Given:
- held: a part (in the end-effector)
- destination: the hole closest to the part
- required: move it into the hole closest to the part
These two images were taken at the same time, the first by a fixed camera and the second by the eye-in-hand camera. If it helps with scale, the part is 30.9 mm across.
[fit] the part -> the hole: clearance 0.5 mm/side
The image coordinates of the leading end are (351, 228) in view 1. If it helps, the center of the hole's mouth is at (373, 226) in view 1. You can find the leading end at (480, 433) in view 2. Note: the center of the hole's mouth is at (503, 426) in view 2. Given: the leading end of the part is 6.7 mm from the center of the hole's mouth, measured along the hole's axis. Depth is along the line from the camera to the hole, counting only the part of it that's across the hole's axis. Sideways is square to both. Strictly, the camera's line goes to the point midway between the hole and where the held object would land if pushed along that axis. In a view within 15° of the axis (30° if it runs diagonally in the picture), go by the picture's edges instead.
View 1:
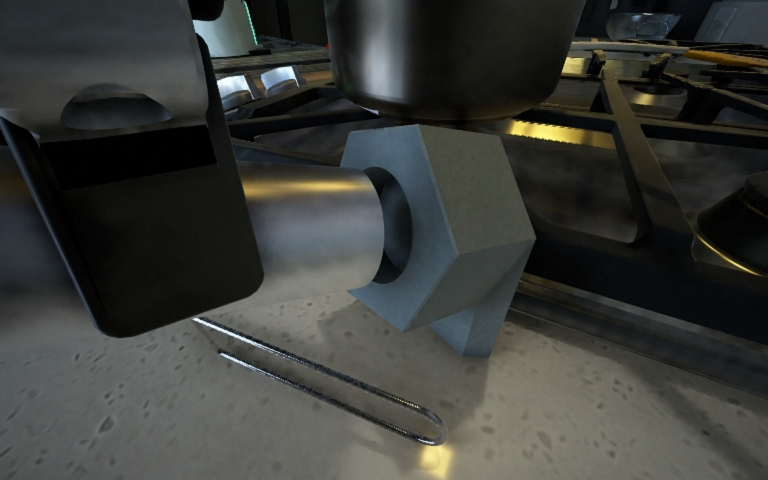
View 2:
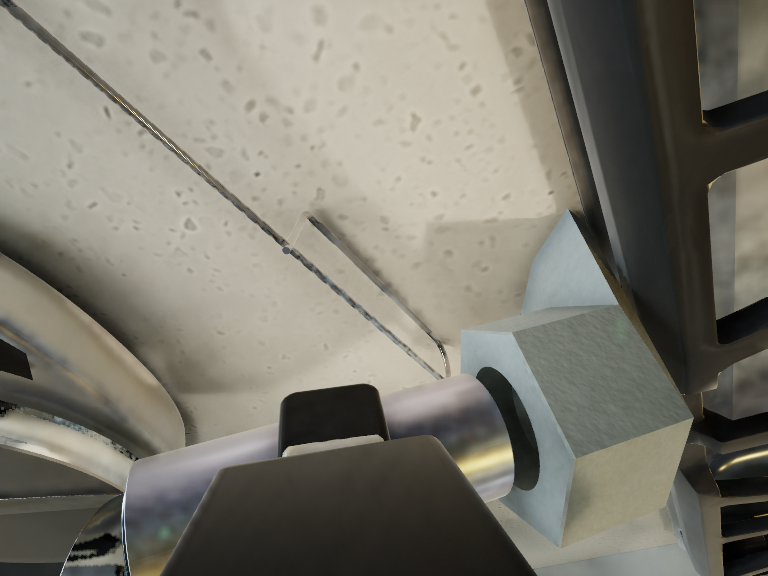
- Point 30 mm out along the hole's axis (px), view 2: (394, 461)
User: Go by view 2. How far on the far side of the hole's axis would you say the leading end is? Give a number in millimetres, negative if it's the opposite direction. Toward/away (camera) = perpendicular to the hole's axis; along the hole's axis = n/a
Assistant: -0.3
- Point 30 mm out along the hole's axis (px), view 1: (259, 238)
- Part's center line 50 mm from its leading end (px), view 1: (90, 244)
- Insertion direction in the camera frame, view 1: [0.81, -0.12, 0.58]
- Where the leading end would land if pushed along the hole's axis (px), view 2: (503, 425)
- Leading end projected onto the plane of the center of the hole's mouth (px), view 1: (373, 226)
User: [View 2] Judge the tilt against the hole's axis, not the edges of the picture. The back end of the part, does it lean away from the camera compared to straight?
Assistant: No
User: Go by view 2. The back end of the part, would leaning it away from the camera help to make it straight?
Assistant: Yes
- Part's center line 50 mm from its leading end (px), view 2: (284, 493)
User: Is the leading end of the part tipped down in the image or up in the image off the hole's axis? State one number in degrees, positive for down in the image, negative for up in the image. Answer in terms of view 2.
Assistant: 0
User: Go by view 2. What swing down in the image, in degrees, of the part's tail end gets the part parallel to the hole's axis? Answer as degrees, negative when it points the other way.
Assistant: 0
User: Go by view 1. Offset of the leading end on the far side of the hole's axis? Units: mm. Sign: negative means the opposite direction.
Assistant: +0.4
